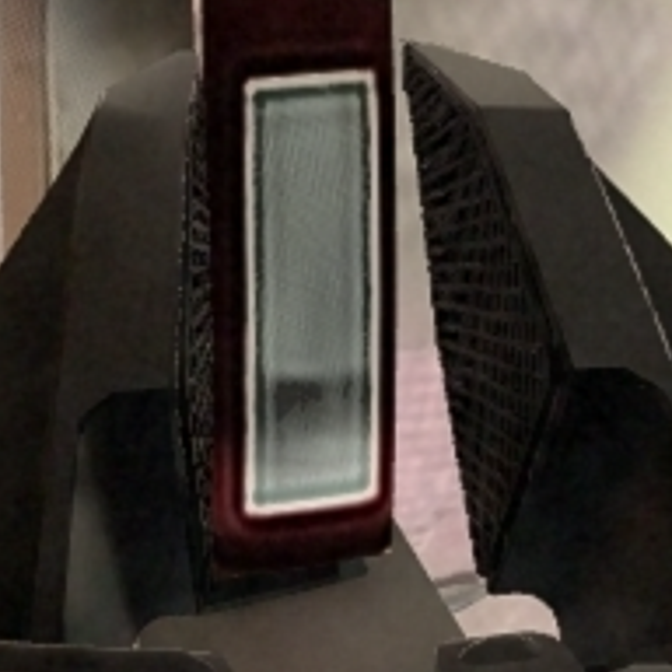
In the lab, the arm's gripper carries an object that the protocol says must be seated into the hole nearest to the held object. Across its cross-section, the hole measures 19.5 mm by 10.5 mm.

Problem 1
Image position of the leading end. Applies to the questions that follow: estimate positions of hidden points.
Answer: [295, 557]
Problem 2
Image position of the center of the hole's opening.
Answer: [269, 564]
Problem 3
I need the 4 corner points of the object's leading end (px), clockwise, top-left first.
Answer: [202, 545], [371, 530], [394, 566], [210, 584]
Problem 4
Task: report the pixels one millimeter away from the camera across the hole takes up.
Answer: 6.5
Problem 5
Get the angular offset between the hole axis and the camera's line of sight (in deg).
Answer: 43
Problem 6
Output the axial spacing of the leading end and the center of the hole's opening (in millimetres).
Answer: 1.4
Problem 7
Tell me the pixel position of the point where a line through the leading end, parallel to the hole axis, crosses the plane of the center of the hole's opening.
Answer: [295, 565]
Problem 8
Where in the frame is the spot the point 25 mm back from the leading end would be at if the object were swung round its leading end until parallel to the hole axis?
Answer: [290, 374]
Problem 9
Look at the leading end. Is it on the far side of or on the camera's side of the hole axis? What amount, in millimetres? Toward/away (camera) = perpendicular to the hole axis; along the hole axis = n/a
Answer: 0.4 mm to the camera's side
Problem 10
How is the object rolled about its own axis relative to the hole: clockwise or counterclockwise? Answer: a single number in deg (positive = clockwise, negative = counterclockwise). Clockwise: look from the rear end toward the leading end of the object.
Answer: 7
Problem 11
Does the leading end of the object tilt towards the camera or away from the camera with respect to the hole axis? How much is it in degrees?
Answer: 20° towards
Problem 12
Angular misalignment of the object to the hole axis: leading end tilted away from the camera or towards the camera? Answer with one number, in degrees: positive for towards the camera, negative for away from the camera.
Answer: 20
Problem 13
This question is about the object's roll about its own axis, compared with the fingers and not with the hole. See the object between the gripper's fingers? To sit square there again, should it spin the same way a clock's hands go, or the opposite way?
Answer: It should spin the same way as a clock's hands, by 7°.
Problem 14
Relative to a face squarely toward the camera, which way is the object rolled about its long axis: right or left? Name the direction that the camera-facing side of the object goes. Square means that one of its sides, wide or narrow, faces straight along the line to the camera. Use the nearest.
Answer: Right
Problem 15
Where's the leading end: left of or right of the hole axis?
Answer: Right
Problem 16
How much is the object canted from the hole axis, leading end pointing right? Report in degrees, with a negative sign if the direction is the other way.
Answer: -1
